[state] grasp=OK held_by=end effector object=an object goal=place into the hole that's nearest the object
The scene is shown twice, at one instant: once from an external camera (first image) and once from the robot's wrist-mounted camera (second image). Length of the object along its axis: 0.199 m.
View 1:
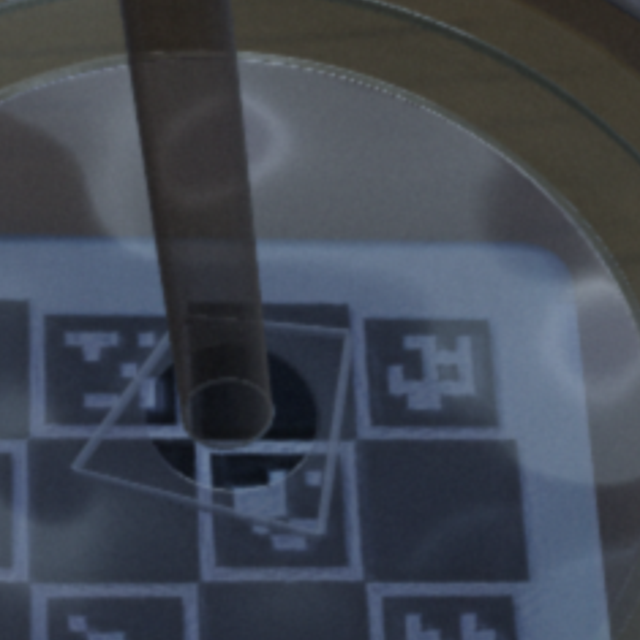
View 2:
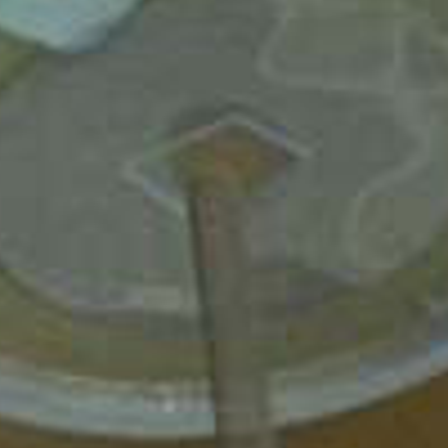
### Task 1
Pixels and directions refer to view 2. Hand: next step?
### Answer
Swing the object's rear end 10.5 deg further from the camera, pivoting on its leading end. Then slide it straight in.

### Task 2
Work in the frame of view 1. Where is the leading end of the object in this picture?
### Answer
(227, 415)

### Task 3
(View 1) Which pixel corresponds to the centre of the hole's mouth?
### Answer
(227, 429)

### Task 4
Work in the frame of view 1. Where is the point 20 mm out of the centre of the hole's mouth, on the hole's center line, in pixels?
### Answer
(238, 230)

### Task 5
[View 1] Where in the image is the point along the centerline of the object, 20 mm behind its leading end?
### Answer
(196, 174)

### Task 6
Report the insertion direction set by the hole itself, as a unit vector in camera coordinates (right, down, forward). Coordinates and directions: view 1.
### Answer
[-0.12, 0.37, 0.92]

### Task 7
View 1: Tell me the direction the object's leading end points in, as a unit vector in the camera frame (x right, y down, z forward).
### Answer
[0.00, 0.50, 0.87]

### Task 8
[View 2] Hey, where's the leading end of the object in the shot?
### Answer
(212, 187)

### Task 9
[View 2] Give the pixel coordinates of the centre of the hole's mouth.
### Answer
(210, 179)

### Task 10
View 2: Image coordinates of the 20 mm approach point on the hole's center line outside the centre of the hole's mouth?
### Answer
(229, 326)

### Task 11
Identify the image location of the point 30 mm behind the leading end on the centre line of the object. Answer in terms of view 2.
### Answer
(237, 377)

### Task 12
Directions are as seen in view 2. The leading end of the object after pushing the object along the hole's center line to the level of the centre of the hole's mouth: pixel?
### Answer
(211, 177)

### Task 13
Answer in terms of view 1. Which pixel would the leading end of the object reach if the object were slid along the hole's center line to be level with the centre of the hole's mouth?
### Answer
(226, 426)

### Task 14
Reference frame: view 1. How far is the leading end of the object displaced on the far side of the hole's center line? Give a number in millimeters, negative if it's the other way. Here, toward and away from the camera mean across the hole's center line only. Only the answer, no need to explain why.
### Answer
0.2
